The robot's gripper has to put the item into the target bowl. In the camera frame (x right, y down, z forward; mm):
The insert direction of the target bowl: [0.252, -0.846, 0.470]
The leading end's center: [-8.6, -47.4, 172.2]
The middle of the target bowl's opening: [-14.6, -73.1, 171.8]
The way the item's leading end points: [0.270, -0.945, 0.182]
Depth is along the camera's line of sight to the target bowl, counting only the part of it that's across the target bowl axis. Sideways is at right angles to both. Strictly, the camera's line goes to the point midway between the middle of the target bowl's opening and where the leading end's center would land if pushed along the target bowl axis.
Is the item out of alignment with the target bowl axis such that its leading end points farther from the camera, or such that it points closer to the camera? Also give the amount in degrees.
closer, 17 degrees
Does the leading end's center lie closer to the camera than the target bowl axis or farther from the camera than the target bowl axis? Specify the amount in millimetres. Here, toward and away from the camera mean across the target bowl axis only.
farther, 8.0 mm
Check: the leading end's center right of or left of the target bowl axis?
right
